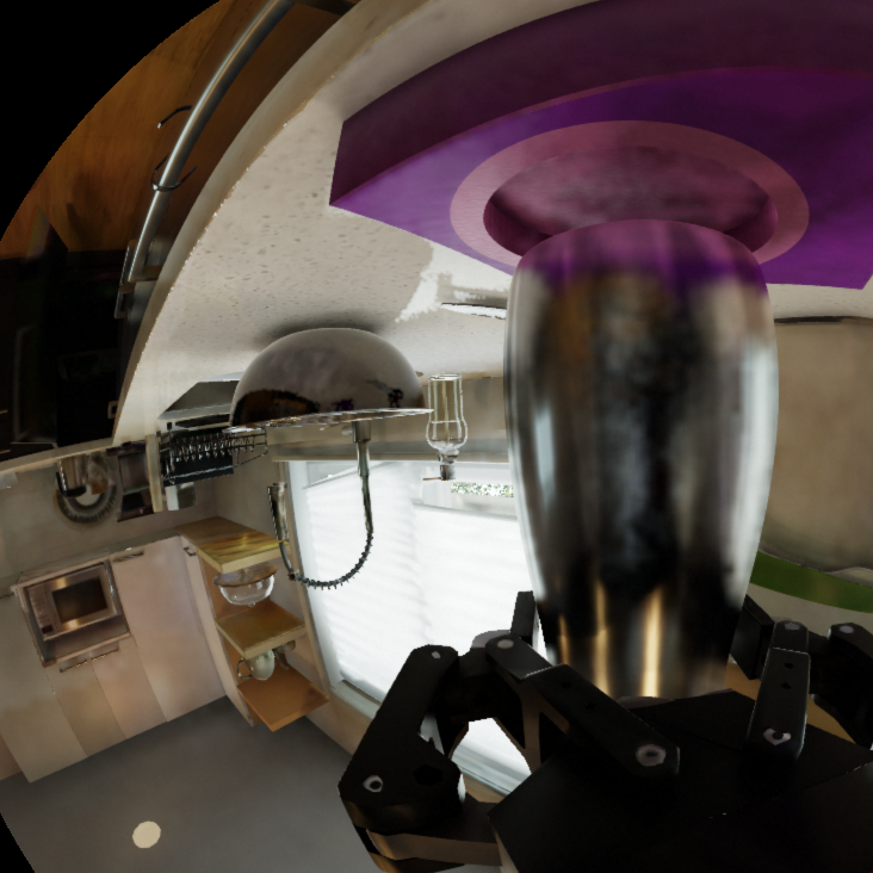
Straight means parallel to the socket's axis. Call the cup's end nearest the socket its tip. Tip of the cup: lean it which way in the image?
Right
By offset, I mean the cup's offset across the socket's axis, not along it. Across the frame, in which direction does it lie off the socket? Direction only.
right
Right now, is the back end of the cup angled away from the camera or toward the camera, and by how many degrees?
Away from the camera, 2 degrees
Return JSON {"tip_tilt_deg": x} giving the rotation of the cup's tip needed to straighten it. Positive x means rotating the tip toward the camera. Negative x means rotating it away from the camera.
{"tip_tilt_deg": -2}
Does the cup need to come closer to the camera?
Yes.
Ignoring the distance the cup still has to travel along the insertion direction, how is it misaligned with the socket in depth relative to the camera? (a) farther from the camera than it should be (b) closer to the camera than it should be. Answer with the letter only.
a
